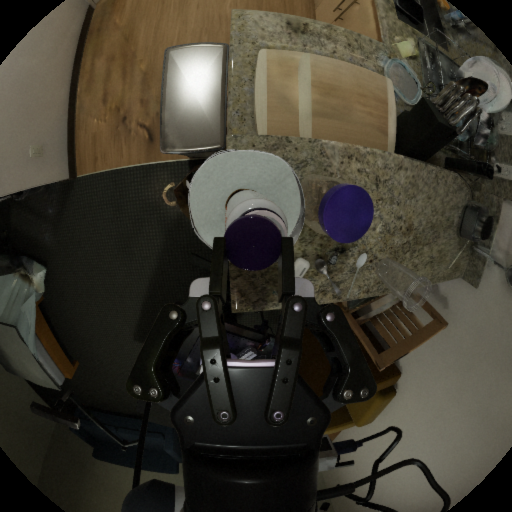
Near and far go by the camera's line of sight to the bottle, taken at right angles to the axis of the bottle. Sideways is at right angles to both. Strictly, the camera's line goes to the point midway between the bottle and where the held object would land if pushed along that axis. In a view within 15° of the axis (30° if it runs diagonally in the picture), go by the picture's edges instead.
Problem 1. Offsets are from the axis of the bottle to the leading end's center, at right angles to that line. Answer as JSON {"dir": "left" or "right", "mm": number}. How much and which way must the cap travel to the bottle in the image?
{"dir": "right", "mm": 6}

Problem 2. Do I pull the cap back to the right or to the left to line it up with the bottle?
right

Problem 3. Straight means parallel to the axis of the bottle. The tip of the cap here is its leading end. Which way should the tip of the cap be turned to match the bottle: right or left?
Left
